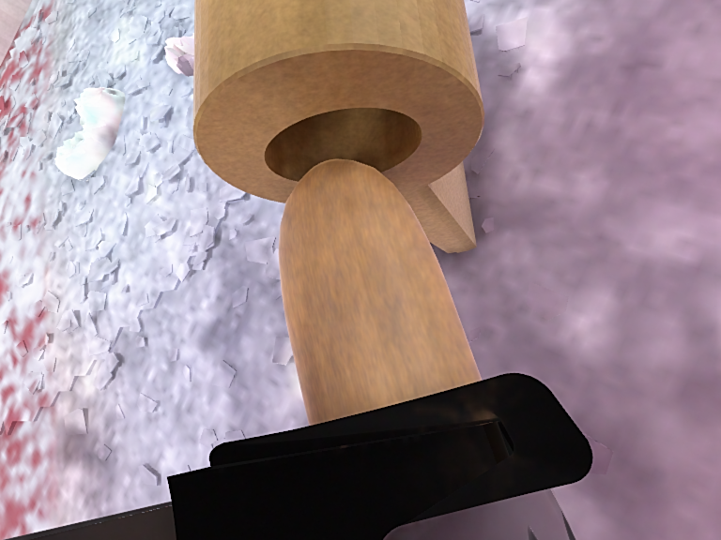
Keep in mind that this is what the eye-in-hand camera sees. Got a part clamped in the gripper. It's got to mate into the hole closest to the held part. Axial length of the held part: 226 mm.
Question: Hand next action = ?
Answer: Swing the part's tail end 10.5° left and 5.5° away from the camera, pivoting on its leading end. Shift the part 3.4 mm right and 2.0 mm towards the camera. Then slide it straight in.
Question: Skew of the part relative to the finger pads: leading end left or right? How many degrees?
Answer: right, 0.2°
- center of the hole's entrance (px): [342, 151]
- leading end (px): [325, 168]
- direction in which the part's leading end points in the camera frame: [-0.27, -0.90, 0.34]
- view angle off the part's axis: 56.7°
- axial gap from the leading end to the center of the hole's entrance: 2.4 mm
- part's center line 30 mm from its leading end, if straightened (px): [336, 320]
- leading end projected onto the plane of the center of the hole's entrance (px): [325, 157]
